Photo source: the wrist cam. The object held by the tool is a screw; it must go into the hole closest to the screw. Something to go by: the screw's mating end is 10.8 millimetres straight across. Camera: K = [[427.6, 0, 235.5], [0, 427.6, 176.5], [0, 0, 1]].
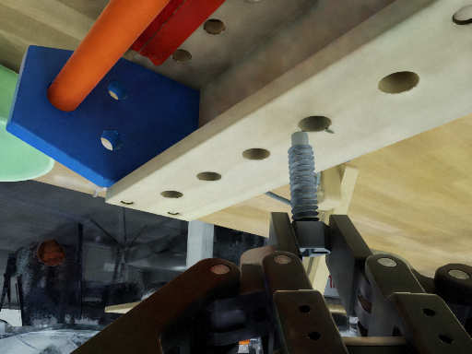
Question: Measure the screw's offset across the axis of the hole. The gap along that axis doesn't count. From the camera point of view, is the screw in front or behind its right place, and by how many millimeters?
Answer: In front, 3 mm

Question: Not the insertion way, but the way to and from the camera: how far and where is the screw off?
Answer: 3 mm too close to the camera

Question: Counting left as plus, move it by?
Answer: -7 mm
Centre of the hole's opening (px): (314, 124)
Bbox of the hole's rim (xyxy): [298, 116, 331, 132]
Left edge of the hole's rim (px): (298, 125)
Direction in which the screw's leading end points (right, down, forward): [-0.01, -0.93, 0.37]
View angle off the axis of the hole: 61 degrees
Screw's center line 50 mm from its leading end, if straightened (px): (305, 249)
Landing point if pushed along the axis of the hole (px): (298, 122)
